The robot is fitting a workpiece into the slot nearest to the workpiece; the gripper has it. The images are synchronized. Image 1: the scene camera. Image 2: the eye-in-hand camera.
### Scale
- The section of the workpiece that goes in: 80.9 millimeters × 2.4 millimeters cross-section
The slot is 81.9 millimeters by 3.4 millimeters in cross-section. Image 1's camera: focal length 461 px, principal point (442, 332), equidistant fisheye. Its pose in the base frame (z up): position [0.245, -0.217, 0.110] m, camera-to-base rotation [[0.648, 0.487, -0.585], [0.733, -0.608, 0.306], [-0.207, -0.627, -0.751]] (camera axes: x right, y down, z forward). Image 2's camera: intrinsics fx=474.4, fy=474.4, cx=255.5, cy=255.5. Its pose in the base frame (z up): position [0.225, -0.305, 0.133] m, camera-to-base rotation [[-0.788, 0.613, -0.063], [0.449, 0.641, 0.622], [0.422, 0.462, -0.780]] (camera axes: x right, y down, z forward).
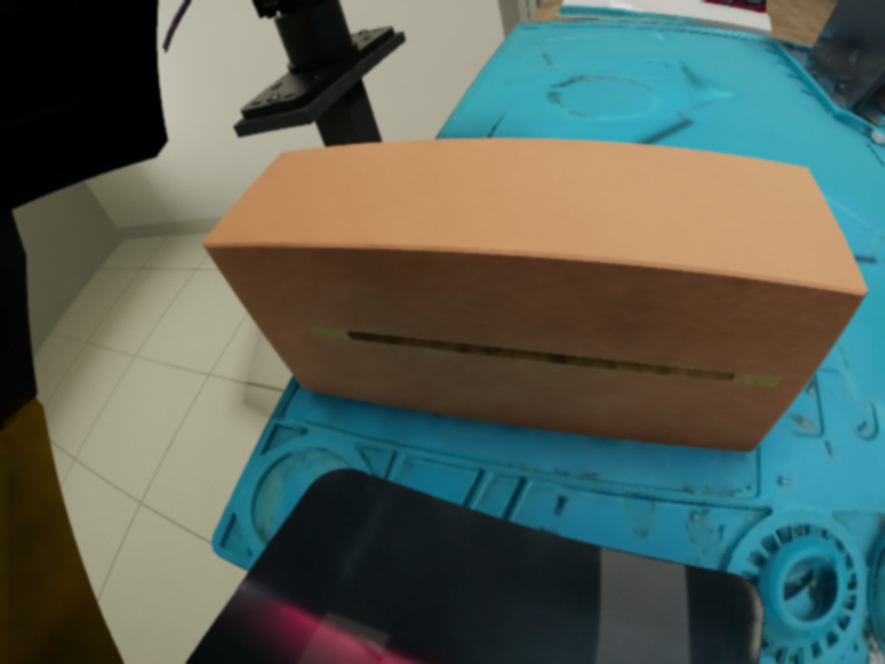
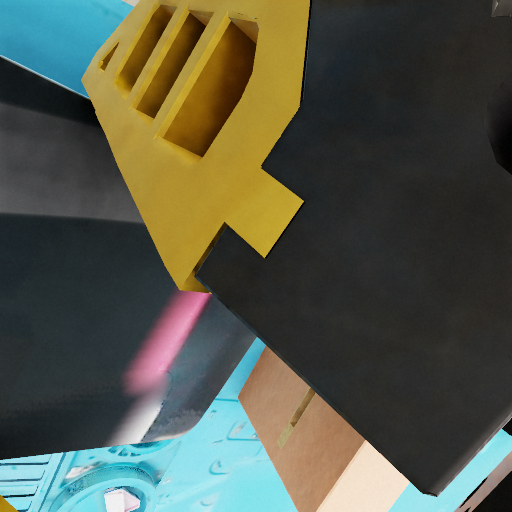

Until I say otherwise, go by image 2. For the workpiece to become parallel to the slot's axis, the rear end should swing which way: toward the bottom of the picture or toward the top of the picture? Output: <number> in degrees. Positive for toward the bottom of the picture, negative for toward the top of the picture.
-1
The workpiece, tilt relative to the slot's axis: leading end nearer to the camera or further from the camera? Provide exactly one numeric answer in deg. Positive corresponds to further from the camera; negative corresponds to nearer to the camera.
14
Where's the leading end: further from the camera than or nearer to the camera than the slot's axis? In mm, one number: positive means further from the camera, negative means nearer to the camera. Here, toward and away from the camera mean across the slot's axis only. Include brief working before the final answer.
Image 2: leading end at (256, 334), slot at (349, 331)
Image 1: leading end at (537, 529), slot at (531, 356)
Let g be the gap along the axis, d the offset away from image 2's camera, and s the offset downward in image 2
s ≈ 5.5 mm
In image 2 it looks 26.0 mm out along the axis: 0.69 g + 0.73 d - 0.02 s = 26.0
In image 1 it looks 7.0 mm across the axis (right is positive): 0.63 d + 0.77 s = 7.0
Solving: g = 33.2 mm, d = 4.4 mm
Final answer: 4.4
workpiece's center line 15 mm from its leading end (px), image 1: (506, 611)
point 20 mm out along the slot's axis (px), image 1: (512, 448)
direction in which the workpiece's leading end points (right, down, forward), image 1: [0.40, -0.61, 0.69]
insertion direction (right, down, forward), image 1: [0.27, -0.77, 0.57]
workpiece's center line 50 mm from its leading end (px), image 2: (105, 318)
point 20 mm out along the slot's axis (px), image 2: (303, 323)
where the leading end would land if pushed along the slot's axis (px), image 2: (337, 346)
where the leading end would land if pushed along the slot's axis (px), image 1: (566, 362)
